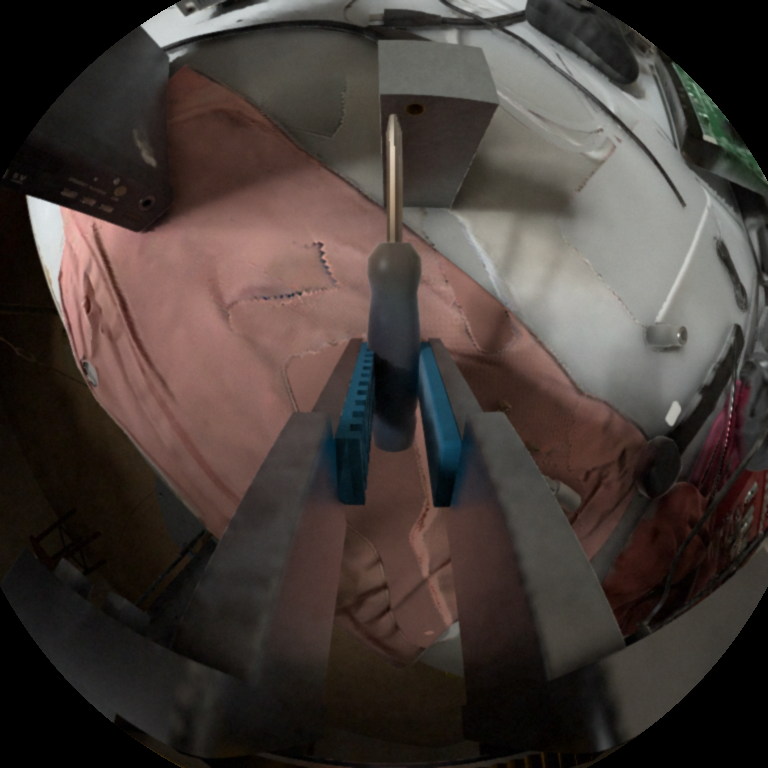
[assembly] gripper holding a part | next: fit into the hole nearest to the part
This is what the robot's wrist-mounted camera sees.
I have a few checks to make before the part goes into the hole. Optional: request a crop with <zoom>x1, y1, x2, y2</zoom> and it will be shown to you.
<zoom>340, 80, 460, 200</zoom>
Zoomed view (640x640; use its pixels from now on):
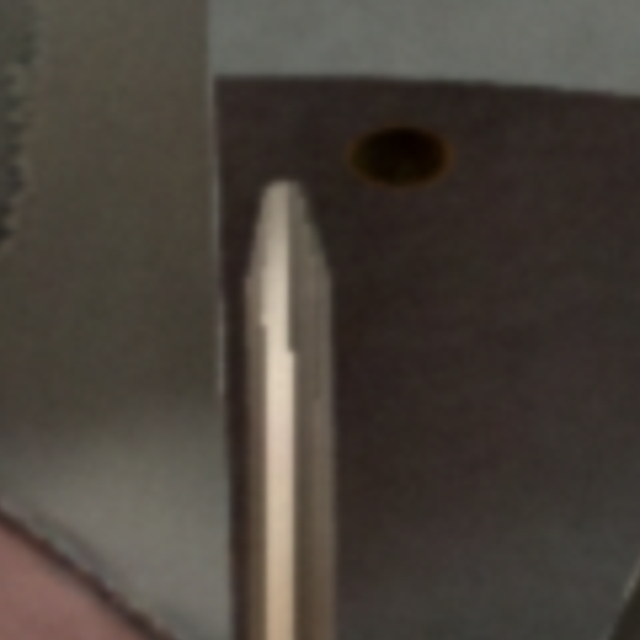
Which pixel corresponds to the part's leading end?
(285, 181)
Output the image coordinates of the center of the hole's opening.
(400, 157)
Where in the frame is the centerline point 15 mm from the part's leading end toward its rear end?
(290, 449)
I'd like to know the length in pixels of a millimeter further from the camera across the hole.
12.7
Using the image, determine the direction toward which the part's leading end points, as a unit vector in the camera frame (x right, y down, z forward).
[-0.01, -0.88, -0.47]
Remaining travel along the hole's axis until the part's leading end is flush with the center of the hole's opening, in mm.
2 mm
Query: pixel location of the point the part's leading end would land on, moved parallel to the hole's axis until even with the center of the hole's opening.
(284, 158)
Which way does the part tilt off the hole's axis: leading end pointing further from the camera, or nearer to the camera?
Nearer
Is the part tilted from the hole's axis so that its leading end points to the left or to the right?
Right
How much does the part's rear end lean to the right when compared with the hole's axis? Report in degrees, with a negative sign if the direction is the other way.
-2
